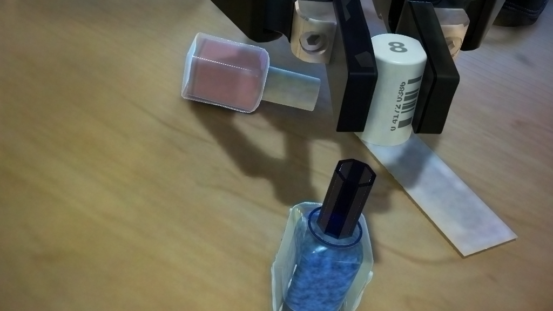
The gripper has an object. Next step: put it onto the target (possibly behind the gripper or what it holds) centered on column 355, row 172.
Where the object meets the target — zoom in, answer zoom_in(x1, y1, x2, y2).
zoom_in(320, 20, 550, 250)
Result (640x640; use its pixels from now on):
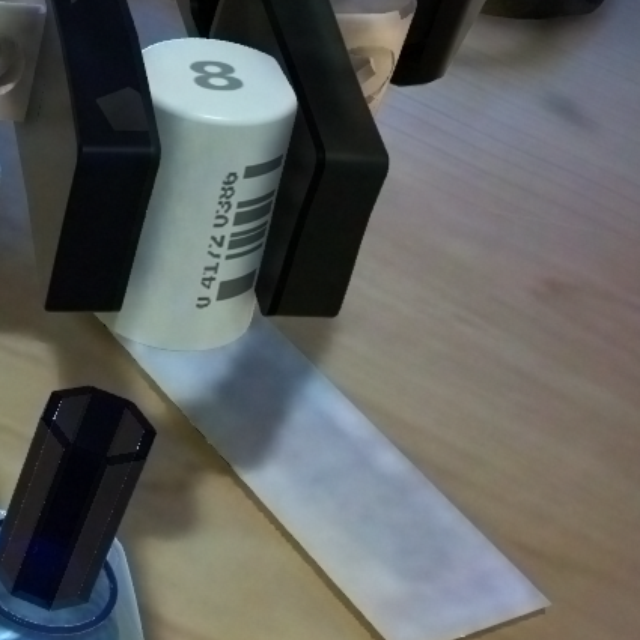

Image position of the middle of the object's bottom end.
[168, 303]

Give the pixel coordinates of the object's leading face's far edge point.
[184, 261]

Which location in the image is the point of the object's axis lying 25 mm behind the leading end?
[210, 98]

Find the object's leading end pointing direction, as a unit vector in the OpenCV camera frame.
[-0.06, 0.79, 0.61]

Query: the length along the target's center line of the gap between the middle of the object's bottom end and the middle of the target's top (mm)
16.1 mm

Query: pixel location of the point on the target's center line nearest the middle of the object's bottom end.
[142, 313]

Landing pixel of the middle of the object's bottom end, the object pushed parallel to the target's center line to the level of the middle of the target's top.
[124, 414]

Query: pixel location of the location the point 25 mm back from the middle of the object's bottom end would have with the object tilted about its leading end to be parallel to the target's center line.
[247, 105]

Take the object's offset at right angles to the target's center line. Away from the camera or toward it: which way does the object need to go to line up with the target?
toward

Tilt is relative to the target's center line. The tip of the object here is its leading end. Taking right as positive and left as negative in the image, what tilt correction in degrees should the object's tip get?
-8.4°

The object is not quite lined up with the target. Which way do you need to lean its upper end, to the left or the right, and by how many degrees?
To the right, 8.4°
